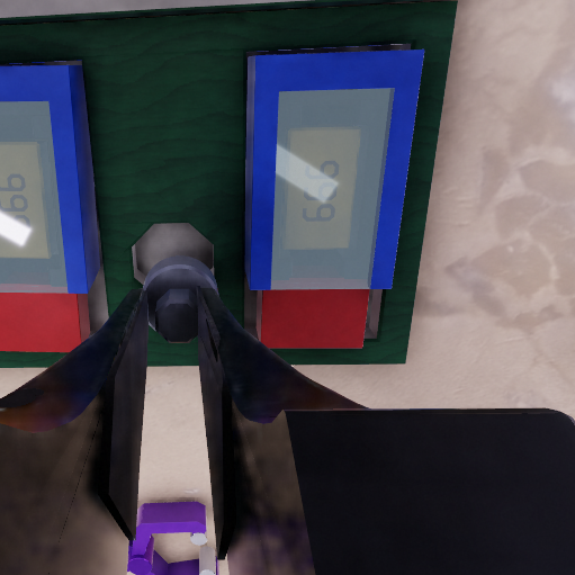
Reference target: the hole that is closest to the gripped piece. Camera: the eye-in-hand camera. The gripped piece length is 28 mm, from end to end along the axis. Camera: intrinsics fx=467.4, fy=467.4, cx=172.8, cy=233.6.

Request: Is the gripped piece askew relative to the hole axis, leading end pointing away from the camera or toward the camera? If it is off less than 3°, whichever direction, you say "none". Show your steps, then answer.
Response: If it were straight, the gripped piece would be seen about 27° from end-on
It's seen about 20° from end-on
Its back end leans 27 - 20 = 7° toward the camera, so its leading end points away from the camera
=> away
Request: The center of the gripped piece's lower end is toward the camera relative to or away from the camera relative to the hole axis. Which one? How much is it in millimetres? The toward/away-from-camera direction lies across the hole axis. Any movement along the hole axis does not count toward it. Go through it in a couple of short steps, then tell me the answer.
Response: Leading end at (180, 290), hole at (172, 262)
Gap along the axis ≈ 5.0 mm
Pushed straight in, it lands at (180, 284)
Its miss has a component of 20.5 px away from the camera
Scale that way ≈ 2.53 px/mm
Offset = 20.5 / 2.53 = 8.1 mm
=> away, 8.1 mm
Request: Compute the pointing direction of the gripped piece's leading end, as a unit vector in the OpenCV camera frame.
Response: [0.03, -0.22, 0.97]
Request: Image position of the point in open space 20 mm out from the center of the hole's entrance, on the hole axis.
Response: (169, 287)
